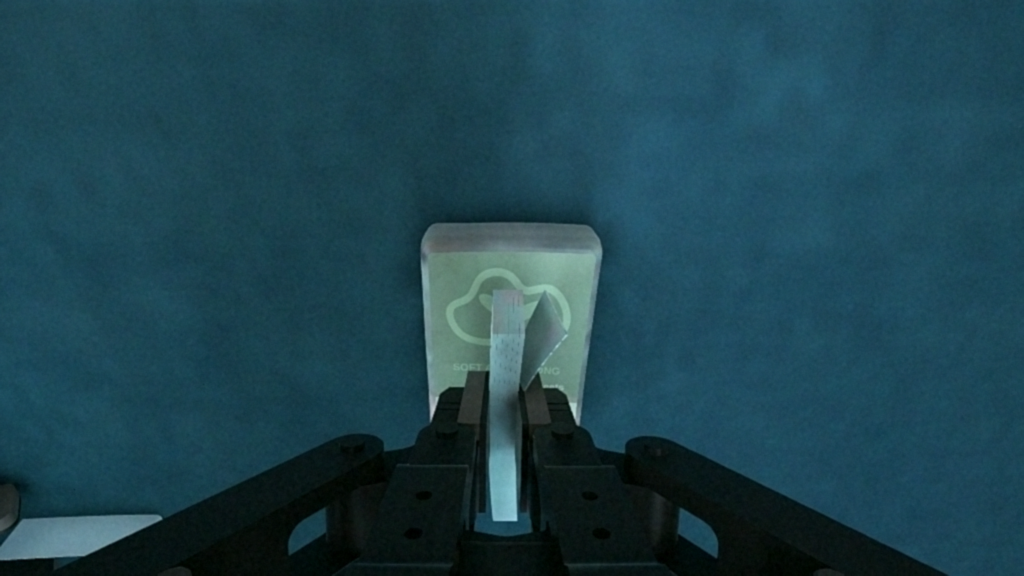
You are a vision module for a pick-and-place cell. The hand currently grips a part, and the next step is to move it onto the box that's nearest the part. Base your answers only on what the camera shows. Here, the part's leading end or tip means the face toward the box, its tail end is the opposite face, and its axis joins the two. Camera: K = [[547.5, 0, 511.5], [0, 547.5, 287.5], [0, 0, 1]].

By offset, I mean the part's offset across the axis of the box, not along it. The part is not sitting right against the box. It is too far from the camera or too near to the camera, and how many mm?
Too far from the camera, by 2.3 mm.
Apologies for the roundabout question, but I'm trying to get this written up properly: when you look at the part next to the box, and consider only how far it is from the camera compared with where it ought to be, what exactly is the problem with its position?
It's too far from the camera
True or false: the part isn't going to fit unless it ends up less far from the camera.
True
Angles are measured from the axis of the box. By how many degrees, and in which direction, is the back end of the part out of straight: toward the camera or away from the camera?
5°, away from the camera
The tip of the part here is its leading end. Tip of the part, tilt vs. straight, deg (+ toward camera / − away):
5°
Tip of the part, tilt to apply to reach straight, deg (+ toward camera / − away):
-5°
